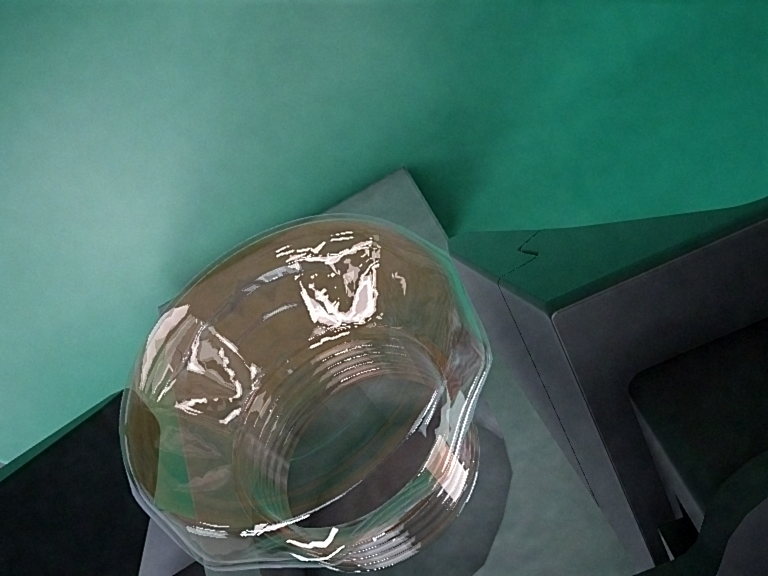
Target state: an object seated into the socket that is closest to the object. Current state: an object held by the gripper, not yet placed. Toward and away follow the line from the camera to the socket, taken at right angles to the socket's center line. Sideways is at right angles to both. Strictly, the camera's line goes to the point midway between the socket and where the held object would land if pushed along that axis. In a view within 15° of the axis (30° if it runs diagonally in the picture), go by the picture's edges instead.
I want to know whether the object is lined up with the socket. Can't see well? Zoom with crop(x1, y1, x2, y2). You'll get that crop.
crop(190, 146, 620, 576)
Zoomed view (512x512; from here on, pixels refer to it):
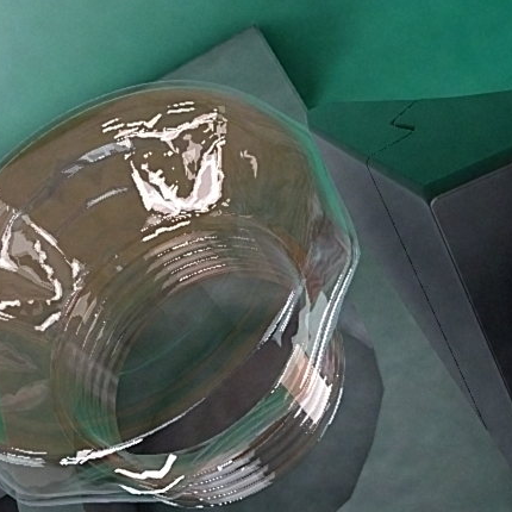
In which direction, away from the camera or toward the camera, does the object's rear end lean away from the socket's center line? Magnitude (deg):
Away, 1 deg
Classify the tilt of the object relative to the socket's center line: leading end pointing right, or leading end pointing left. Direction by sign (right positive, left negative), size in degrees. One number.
-1
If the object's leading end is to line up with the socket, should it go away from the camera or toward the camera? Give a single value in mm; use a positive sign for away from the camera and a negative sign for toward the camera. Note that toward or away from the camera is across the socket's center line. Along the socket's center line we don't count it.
-2.2
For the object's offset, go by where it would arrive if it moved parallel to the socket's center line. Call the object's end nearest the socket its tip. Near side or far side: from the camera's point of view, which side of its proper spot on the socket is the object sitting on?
Far side
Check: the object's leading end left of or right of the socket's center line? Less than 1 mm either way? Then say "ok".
Right
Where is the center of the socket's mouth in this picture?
x=219, y=403
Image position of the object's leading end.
x=219, y=378
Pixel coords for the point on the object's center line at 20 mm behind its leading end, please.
x=170, y=321
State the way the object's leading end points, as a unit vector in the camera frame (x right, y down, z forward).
[0.37, 0.59, 0.72]
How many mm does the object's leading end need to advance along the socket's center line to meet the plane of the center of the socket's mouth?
1.7 mm
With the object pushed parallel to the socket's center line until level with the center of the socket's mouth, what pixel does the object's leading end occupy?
x=223, y=382
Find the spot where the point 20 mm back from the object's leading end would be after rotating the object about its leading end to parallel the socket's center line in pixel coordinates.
x=169, y=325
